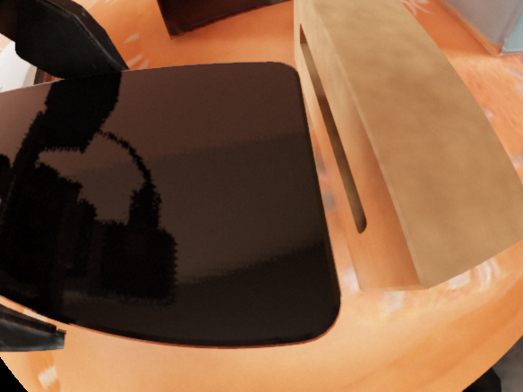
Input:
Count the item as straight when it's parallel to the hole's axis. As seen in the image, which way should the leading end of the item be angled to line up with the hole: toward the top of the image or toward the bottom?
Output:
top
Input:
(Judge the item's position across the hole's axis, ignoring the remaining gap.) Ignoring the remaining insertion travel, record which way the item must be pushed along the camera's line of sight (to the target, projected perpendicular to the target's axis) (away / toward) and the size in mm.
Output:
Away, 18 mm
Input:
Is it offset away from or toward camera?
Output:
Toward
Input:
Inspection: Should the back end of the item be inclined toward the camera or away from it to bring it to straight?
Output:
The back end should be inclined 2° away from the camera.
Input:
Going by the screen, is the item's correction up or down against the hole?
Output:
The correction is up on the screen.
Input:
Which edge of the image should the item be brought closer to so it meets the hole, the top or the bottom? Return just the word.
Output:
top
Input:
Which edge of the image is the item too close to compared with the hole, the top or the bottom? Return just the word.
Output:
bottom
